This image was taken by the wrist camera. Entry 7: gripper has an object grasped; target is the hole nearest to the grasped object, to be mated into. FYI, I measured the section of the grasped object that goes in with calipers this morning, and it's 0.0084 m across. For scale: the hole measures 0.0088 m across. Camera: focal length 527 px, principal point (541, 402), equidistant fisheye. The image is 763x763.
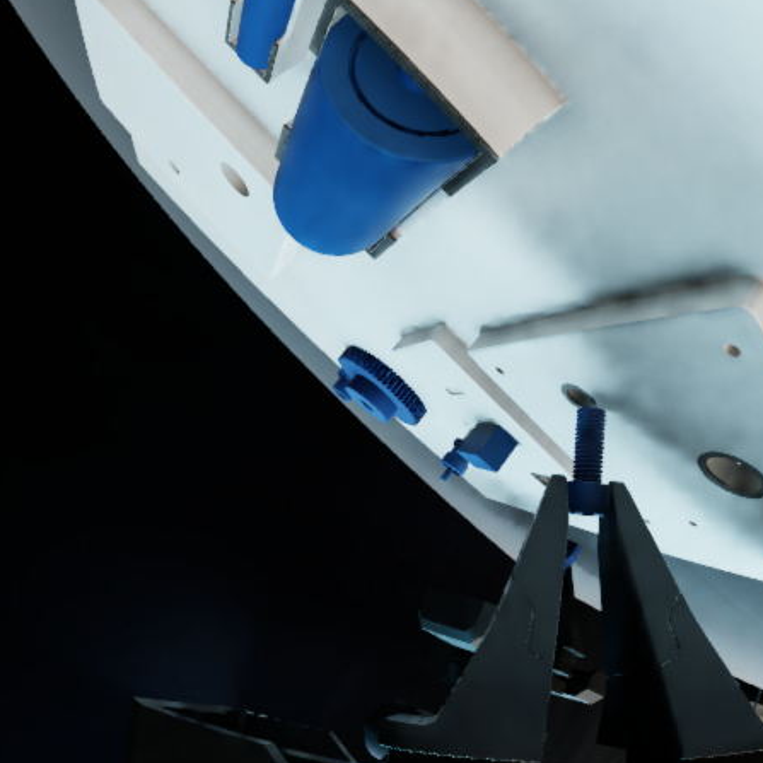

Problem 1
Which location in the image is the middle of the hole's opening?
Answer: (579, 398)
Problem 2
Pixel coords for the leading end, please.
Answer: (591, 411)
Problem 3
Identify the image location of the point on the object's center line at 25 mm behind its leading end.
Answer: (584, 501)
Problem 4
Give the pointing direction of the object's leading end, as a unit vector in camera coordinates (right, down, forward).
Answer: [0.09, -0.96, 0.26]
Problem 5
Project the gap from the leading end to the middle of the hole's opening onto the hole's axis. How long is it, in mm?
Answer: 4 mm
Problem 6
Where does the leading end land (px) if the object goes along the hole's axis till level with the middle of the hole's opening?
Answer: (599, 400)
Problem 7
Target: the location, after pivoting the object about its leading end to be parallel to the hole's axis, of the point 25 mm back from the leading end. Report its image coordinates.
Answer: (542, 484)
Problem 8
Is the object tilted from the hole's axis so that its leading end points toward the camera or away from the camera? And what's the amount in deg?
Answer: Toward, 6°
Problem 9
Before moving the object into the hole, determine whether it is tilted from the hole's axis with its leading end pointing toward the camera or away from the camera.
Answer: Toward
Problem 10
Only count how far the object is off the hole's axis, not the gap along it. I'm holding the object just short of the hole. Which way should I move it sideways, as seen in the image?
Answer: Left.
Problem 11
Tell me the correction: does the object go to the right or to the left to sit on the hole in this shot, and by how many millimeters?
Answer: To the left, 5 millimeters
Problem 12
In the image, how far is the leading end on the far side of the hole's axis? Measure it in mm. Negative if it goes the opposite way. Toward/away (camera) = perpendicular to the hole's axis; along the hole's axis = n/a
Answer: -7
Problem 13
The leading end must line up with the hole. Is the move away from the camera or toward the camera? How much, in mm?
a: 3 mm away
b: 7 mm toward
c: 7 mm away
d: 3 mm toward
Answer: c
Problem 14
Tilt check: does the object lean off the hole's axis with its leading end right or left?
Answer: Left
